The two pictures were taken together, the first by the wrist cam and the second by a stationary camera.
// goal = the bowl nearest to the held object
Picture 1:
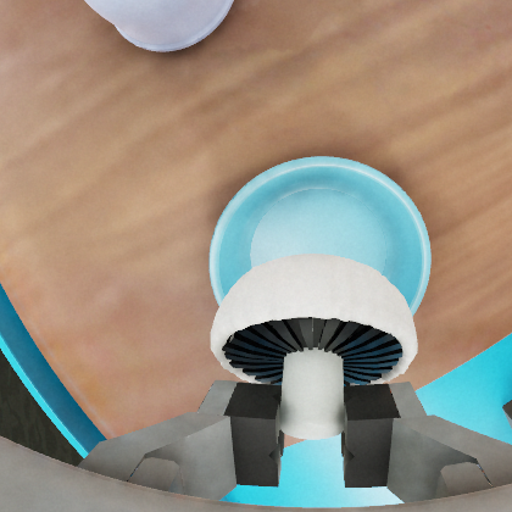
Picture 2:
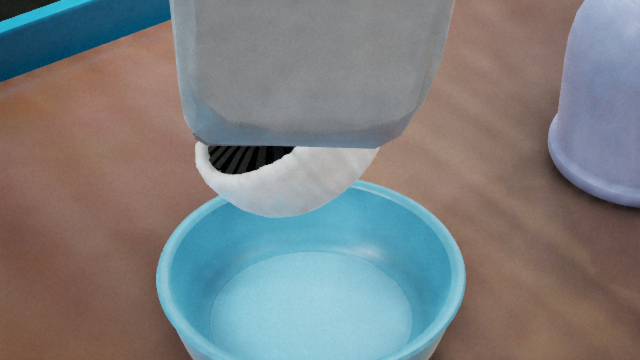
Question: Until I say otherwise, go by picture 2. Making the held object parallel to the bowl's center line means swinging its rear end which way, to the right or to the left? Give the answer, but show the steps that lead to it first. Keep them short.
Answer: Leading end at [323, 160]
10 mm back along its center line: [298, 131]
If it were straight, that would be at [323, 125]
The difference has a component of 25.0 px to the left
At about 4.47 px/mm, that's 25.0 / 4.47 = 5.6 mm
Its rear end leans asin(5.6 / 10) = 34° that way, so its leading end points to the right
Answer: Right
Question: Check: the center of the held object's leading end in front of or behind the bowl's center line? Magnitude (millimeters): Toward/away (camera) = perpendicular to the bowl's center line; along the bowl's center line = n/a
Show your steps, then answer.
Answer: Picture 2: leading end at [323, 160], bowl at [310, 268]
Picture 1: leading end at [315, 294], bowl at [322, 270]
Let g be the gap along the axis, d the offset away from picture 2's camera, and s the offset to the right in picture 2
s ≈ 3.0 mm
In picture 2 it looks 24.5 mm out along the axis: 0.75 g + 0.66 d = 24.5
In picture 1 it looks -3.1 mm across the axis (right is positive): -0.94 d + 0.34 s = -3.1
Solving: g = 28.8 mm, d = 4.4 mm
Answer: 4.4 mm behind
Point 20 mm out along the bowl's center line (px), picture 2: [310, 202]
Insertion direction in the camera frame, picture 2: [0.00, 0.79, 0.62]
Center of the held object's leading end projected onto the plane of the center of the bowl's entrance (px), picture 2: [323, 256]
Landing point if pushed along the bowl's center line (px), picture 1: [310, 260]
